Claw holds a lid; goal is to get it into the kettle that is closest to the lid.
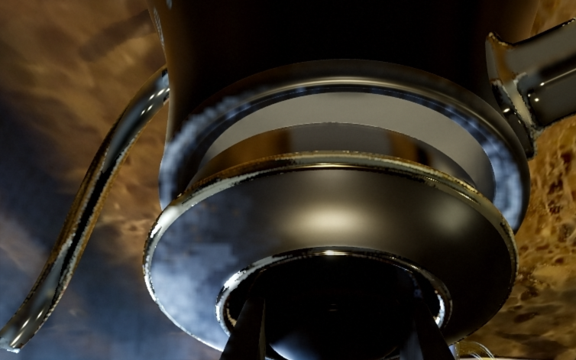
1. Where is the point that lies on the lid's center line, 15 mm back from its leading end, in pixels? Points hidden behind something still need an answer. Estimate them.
[335, 290]

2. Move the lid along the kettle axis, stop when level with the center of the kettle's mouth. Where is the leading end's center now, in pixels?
[336, 205]

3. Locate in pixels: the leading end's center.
[336, 236]

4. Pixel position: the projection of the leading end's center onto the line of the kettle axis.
[349, 252]

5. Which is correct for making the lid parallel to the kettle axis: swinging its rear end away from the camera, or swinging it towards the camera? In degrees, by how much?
2° away

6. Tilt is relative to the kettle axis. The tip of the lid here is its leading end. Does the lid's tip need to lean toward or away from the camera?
It needs to lean toward the camera.

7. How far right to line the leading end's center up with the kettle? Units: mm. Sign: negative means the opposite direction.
3.1

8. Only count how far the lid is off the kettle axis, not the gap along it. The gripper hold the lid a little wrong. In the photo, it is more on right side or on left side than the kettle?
Left side

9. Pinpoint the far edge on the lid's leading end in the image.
[337, 313]

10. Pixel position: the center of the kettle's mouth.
[348, 222]

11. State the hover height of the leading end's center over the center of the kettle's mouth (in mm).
9.2

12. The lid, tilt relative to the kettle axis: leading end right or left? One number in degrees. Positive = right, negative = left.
0

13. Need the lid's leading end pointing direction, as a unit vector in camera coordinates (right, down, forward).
[-0.05, -0.79, 0.61]

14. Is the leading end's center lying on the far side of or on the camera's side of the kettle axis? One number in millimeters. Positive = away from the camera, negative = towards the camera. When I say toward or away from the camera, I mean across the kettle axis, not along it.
-6.7
